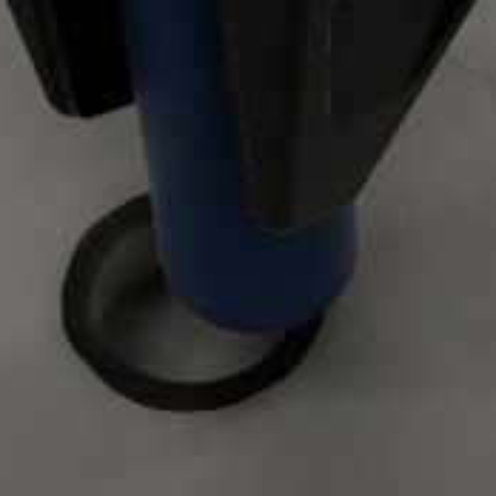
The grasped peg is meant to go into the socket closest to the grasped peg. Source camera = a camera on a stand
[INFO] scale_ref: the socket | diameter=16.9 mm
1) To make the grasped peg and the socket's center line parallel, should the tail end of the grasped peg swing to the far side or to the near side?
Far side

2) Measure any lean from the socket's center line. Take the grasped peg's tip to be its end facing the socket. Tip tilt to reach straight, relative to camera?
3° toward the camera.

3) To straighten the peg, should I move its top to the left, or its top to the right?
Top to the right

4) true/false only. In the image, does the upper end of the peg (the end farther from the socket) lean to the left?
true

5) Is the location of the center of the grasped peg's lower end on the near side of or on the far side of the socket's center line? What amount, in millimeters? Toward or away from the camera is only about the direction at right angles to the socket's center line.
Near side, 1.0 mm

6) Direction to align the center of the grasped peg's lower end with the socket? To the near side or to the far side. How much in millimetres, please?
Far side, 1.0 mm
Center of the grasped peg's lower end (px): [259, 248]
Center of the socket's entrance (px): [193, 293]
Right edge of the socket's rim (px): [297, 290]
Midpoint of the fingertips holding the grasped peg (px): [206, 162]
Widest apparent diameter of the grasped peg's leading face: 198 px
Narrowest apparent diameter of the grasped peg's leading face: 170 px
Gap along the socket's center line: 7.8 mm
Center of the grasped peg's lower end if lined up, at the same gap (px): [191, 240]
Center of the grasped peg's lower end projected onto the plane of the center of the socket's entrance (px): [260, 301]
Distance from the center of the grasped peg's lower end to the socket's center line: 5.6 mm
